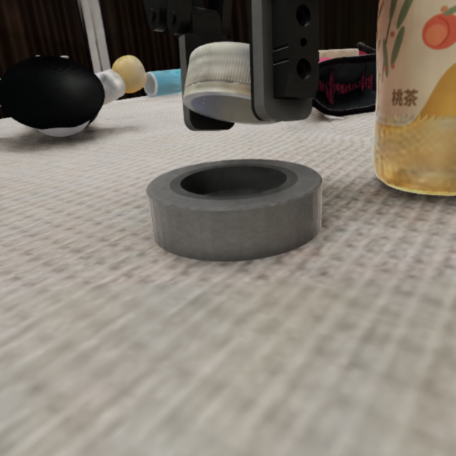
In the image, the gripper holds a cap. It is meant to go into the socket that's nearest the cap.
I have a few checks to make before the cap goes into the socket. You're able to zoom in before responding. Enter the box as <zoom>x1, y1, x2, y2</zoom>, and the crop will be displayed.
<zoom>160, 0, 360, 200</zoom>
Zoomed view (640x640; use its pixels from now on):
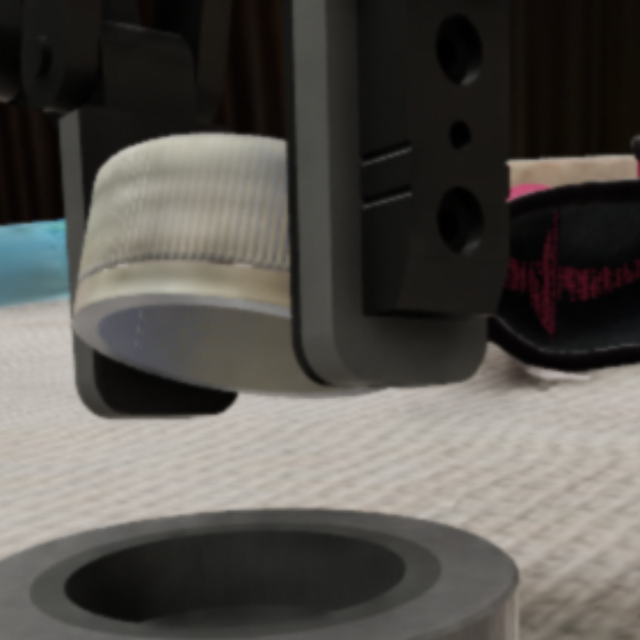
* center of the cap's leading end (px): x=239, y=352
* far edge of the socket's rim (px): x=232, y=531
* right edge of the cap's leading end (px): x=407, y=375
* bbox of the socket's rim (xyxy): [64, 530, 405, 626]
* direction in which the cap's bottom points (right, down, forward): [-0.14, 0.99, 0.00]
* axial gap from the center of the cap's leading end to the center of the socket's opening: 26.0 mm
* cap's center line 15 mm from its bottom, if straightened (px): x=232, y=218
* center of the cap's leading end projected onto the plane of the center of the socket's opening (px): x=251, y=564
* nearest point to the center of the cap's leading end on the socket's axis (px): x=221, y=357

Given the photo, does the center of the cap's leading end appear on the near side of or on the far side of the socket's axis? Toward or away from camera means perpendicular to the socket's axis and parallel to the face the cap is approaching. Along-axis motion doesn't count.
far side

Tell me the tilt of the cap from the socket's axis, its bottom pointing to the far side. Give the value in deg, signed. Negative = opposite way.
-22.4

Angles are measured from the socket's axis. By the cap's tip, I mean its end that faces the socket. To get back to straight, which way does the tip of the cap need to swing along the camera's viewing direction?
Away from the camera
